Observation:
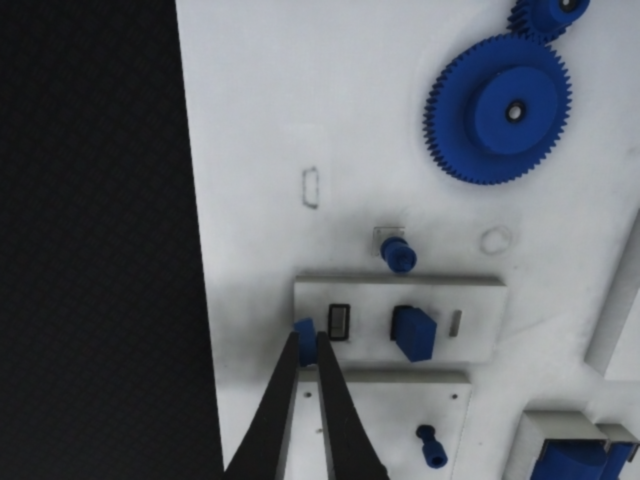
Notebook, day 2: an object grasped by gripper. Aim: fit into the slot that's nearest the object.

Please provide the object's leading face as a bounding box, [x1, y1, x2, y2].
[298, 317, 318, 354]

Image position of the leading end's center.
[308, 335]

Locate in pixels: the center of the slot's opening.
[338, 323]

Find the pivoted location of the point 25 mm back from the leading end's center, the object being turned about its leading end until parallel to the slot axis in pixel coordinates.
[307, 370]

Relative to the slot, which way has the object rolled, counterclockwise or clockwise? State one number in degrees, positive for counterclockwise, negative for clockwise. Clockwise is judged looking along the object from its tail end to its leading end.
+15

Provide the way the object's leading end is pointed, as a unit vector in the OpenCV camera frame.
[-0.03, 0.04, 1.00]

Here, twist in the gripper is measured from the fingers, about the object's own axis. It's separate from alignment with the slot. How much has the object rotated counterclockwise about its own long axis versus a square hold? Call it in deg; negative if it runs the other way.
+15

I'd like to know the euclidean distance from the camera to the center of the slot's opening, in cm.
16.7 cm

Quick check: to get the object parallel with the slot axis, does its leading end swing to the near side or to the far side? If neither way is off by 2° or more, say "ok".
Near side

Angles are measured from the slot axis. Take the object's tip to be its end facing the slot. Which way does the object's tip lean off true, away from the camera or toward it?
Away

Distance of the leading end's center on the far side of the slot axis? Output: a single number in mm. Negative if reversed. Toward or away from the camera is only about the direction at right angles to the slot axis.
0

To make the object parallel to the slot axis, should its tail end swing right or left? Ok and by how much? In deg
Left, 2°
